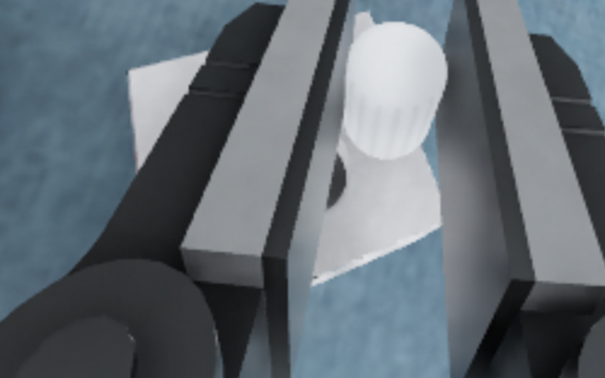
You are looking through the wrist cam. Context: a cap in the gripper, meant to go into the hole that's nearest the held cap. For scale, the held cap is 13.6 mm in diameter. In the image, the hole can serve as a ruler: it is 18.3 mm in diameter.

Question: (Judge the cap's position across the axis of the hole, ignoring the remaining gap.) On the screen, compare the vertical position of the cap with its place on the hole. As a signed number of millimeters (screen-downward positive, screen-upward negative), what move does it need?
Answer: +2.3 mm
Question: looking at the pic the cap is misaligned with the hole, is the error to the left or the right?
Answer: to the right
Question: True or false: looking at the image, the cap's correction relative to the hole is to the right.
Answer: False
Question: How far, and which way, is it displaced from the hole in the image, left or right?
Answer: 12.9 mm right
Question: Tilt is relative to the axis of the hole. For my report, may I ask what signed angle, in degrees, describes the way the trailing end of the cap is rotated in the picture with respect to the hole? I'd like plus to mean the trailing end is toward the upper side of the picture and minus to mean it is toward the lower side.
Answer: +6°
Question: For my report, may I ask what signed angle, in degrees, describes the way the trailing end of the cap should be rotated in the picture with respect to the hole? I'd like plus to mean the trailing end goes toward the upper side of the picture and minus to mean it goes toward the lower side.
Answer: -6°
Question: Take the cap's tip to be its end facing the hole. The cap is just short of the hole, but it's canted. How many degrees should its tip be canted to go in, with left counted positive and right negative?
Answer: +3°
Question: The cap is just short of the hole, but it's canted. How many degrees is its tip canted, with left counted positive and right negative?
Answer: -3°
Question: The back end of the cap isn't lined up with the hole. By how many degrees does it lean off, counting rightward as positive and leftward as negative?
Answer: -3°
